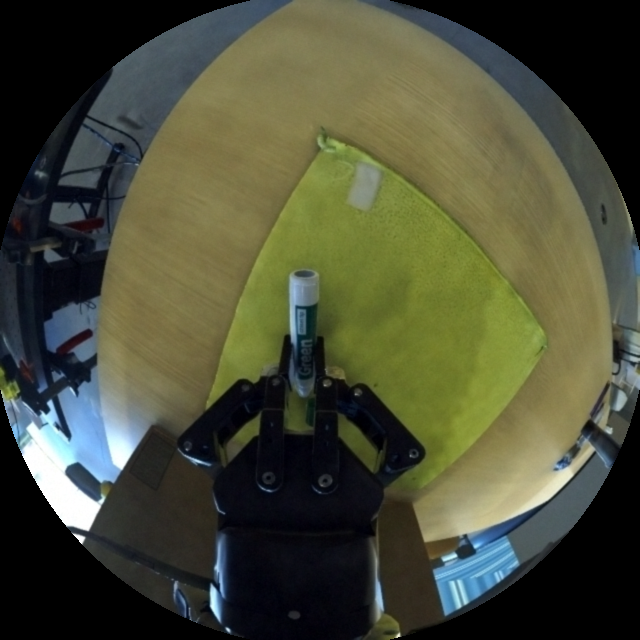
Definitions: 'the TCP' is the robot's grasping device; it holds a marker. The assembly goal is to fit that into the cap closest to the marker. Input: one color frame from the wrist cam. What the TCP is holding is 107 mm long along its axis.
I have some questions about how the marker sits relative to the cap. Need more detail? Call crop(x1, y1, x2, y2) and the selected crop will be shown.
crop(250, 320, 350, 420)
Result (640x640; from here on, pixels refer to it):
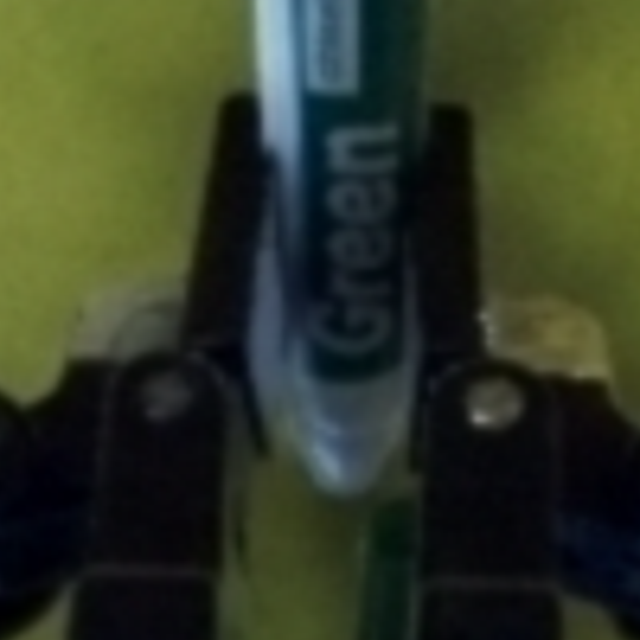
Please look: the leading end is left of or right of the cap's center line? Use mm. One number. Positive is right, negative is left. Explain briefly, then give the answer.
Leading end at [344, 473], cap at [419, 530]
Gap along the axis ≈ 11.9 mm
Pushed straight in, it lands at [345, 539]
Its miss has a component of 74.1 px left
Scale that way ≈ 7.16 px/mm
Offset = 74.1 / 7.16 = 10.3 mm
=> -10.3
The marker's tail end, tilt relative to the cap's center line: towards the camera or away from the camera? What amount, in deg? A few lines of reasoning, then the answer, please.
Leading end at [344, 473]
50 mm back along its center line: [344, 189]
If it were straight, that would be at [344, 138]
The difference has a component of 41.5 px towards the camera
At about 3.71 px/mm, that's 41.5 / 3.71 = 11.2 mm
Its tail end leans asin(11.2 / 50) = 13° that way, so its leading end points away from the camera
=> 13° towards
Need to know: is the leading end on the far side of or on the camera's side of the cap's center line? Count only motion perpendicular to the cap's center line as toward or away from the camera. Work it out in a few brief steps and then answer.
Leading end at [344, 473], cap at [419, 530]
Gap along the axis ≈ 11.9 mm
Pushed straight in, it lands at [345, 539]
Its miss has a component of 10.1 px towards the camera
Scale that way ≈ 4.51 px/mm
Offset = 10.1 / 4.51 = 2.2 mm
=> camera's side
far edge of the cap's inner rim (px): [418, 498]
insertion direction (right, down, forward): [-0.03, 0.95, 0.32]
